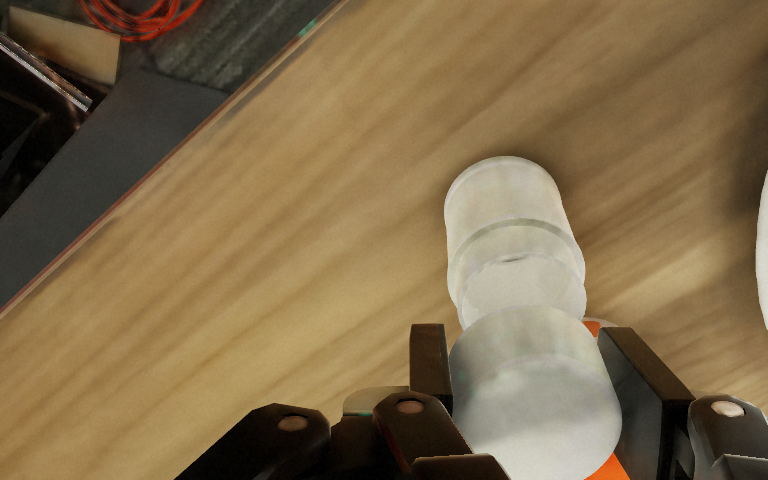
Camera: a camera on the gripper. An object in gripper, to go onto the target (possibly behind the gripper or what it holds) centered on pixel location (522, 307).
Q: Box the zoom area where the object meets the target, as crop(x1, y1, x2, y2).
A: crop(400, 180, 700, 480)
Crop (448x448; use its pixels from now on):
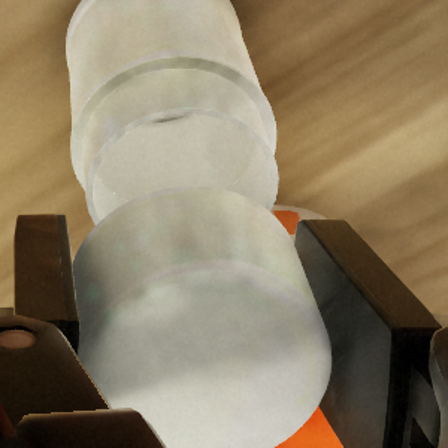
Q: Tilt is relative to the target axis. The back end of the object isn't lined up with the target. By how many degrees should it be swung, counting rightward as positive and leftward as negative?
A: -2°
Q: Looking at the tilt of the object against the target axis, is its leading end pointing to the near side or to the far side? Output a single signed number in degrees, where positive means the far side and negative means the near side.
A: 4
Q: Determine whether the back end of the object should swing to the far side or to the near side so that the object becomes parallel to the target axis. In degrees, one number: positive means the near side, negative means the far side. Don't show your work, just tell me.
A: -4
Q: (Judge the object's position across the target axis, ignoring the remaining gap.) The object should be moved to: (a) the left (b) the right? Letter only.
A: b
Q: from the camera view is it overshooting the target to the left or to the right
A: to the left
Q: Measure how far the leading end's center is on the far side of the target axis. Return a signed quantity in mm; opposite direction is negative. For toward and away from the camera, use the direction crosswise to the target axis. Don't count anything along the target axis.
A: 2.3
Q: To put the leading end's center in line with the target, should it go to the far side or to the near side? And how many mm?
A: 2.3 mm to the near side
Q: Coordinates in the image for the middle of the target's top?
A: x=182, y=190
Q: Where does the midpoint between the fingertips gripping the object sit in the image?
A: x=175, y=275
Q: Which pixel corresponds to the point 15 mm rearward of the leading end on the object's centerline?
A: x=200, y=353
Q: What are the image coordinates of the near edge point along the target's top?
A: x=166, y=111
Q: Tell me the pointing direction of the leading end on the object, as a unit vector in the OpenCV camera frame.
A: [0.00, -0.46, 0.89]
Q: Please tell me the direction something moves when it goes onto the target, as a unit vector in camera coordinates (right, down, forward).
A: [0.02, -0.53, 0.85]
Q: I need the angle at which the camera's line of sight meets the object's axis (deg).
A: 38
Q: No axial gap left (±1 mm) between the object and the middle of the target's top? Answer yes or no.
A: No
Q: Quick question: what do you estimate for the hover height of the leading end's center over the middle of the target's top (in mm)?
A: 18.1
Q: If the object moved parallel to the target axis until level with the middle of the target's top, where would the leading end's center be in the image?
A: x=167, y=205
